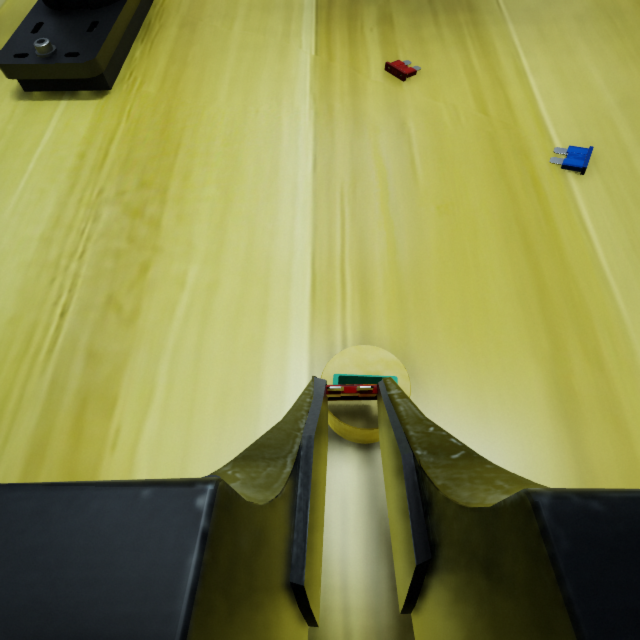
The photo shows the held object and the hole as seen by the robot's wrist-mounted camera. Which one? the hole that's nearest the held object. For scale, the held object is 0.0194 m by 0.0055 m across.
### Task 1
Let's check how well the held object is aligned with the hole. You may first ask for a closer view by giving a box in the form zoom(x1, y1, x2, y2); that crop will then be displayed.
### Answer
zoom(270, 310, 430, 470)
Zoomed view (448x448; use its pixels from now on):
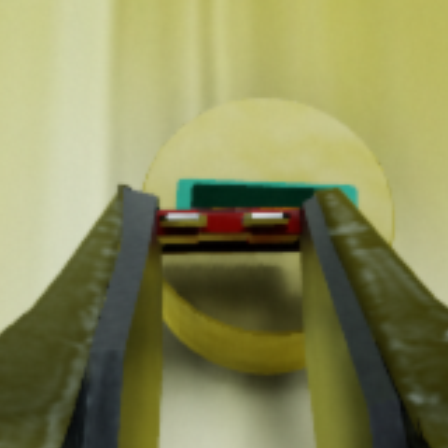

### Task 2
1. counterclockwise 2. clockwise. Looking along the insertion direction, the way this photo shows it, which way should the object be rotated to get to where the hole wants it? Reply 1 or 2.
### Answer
2

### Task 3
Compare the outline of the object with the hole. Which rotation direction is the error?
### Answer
Counterclockwise

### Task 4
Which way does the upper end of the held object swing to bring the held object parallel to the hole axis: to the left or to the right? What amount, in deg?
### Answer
Left, 1°

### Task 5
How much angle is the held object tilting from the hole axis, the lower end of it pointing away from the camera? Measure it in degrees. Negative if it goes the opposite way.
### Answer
16

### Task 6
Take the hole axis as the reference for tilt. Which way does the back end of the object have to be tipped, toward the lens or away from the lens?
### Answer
Away from the lens

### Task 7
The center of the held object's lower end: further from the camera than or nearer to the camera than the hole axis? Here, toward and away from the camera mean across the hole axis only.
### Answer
Nearer

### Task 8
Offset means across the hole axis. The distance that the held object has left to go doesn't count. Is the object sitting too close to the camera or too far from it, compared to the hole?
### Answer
Too close

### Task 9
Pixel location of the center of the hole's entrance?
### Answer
(266, 209)

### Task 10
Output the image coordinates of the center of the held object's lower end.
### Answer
(222, 231)

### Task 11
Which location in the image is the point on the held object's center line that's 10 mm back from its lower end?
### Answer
(223, 224)

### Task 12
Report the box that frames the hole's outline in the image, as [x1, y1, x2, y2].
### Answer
[189, 182, 343, 236]

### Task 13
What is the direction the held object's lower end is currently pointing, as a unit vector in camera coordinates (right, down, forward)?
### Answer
[0.05, 0.25, 0.97]

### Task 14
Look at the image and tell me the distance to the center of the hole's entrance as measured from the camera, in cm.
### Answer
17.4 cm

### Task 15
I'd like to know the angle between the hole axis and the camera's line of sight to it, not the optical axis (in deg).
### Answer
23°

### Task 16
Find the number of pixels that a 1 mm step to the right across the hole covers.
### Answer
7.4

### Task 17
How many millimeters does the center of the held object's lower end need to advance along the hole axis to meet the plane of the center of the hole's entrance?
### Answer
12 mm

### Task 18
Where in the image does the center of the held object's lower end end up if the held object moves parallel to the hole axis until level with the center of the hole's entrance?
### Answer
(221, 264)

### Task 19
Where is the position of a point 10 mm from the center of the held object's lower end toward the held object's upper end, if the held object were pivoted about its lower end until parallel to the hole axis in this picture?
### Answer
(223, 200)
